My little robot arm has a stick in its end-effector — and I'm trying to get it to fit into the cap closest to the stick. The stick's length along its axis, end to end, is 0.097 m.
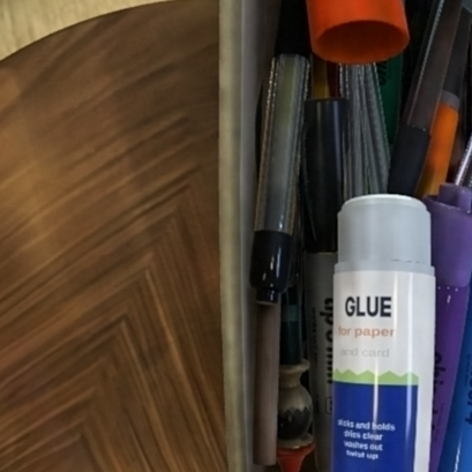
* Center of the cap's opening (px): [360, 43]
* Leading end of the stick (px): [383, 204]
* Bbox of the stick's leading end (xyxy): [341, 193, 425, 214]
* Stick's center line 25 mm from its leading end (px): [385, 295]
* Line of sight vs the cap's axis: 57.8°
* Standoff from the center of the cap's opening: 52 mm
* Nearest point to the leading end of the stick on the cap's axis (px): [383, 204]
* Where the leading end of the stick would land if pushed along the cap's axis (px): [361, 43]
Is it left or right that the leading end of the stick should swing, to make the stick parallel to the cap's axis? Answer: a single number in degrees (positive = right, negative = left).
-4.1
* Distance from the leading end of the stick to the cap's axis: 0 mm
